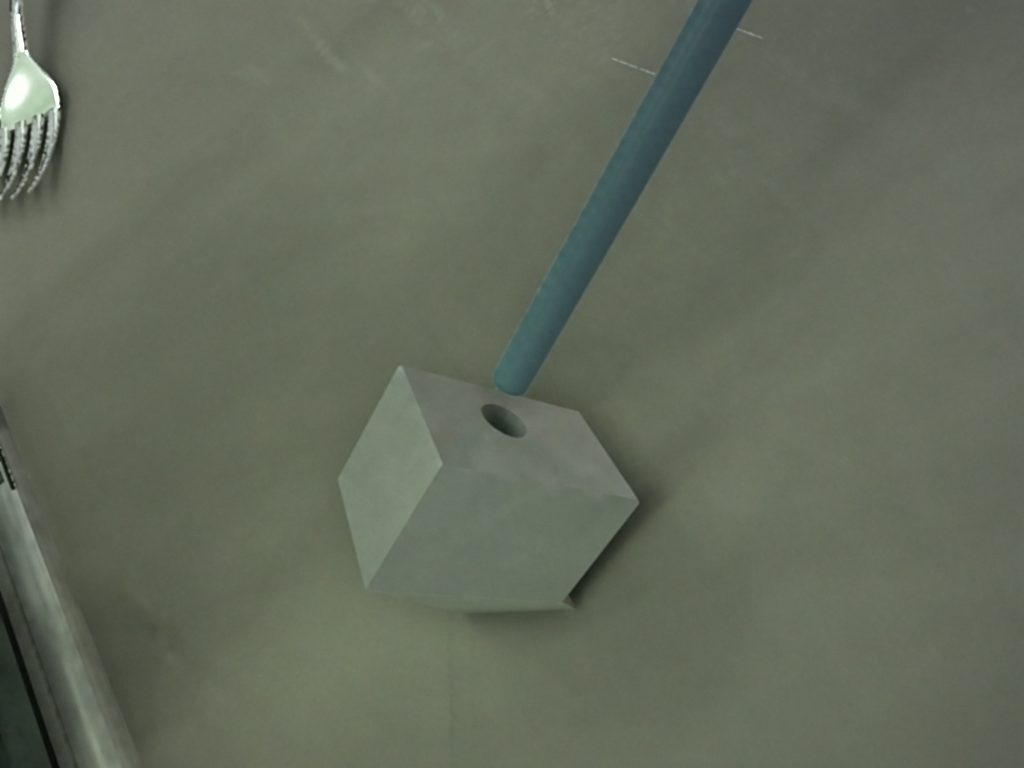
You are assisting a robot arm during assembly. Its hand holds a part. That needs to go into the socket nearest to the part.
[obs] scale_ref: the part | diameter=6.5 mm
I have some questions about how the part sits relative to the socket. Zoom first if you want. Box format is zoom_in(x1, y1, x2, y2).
zoom_in(390, 200, 650, 460)
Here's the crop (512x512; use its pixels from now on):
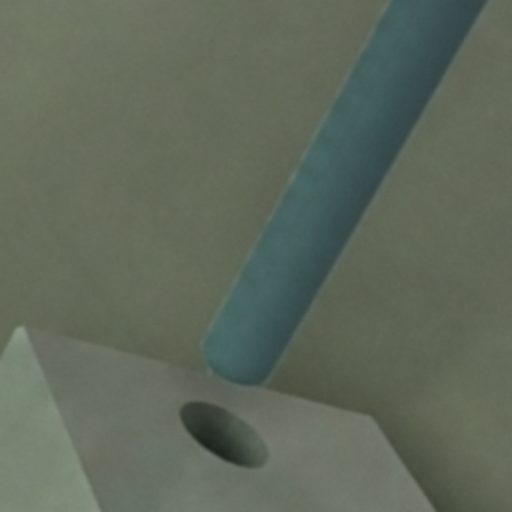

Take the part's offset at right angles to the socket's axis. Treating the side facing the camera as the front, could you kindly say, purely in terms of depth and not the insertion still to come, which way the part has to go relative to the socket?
Toward the back

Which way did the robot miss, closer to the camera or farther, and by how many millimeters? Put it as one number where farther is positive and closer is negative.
-1 mm

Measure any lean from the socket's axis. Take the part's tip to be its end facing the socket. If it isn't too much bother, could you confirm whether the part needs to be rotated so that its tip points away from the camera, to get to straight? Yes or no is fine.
No

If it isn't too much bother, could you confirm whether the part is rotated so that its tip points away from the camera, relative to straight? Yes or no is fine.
Yes

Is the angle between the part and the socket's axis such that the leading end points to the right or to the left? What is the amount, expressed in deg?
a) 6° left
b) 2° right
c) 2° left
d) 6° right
b

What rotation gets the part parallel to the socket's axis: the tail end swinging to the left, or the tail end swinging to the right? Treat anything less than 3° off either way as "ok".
ok
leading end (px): (230, 369)
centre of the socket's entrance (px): (224, 434)
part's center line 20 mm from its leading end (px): (340, 173)
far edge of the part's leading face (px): (239, 355)
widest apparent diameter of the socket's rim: 103 px
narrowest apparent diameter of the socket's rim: 45 px
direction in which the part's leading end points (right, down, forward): [-0.44, 0.78, 0.45]
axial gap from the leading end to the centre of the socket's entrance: 6 mm
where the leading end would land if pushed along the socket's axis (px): (196, 424)
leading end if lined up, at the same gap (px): (258, 380)
